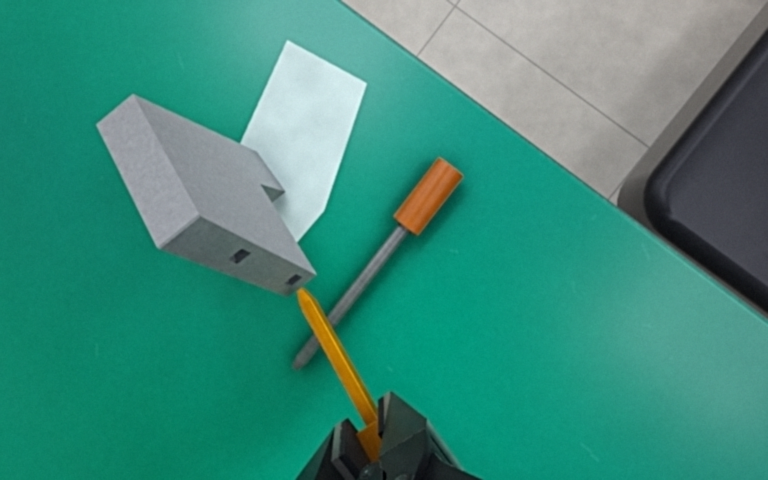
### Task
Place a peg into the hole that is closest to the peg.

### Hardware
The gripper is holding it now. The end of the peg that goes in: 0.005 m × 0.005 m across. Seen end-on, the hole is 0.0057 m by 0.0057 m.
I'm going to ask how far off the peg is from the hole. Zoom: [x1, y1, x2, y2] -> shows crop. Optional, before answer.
[270, 240, 370, 340]
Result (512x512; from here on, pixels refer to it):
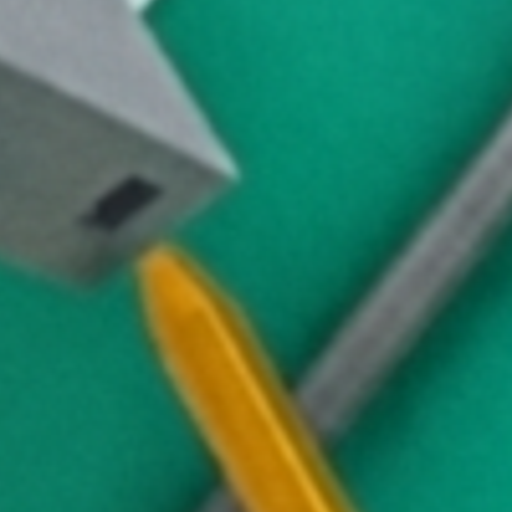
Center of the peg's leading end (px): [155, 253]
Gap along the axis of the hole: 4.7 mm
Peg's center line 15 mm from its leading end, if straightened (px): [257, 422]
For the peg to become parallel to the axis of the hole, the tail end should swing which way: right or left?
Right
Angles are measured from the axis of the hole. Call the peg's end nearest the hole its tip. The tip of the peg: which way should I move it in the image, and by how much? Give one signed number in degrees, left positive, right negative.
2°
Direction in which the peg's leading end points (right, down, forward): [-0.51, -0.80, 0.31]
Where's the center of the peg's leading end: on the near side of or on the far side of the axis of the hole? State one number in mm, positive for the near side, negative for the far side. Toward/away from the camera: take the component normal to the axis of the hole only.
0.1
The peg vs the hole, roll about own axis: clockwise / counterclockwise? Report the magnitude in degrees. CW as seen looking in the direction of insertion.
Hard to tell from this view: probably between 14° clockwise and 20° counterclockwise. I'd look again from closer, or from another side.
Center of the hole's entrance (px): [119, 205]
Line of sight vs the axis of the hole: 65°
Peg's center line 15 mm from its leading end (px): [255, 431]
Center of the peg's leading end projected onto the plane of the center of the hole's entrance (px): [124, 201]
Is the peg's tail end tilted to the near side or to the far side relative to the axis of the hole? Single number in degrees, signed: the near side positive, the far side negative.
-6
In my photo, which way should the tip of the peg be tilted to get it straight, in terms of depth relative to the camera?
Away from the camera
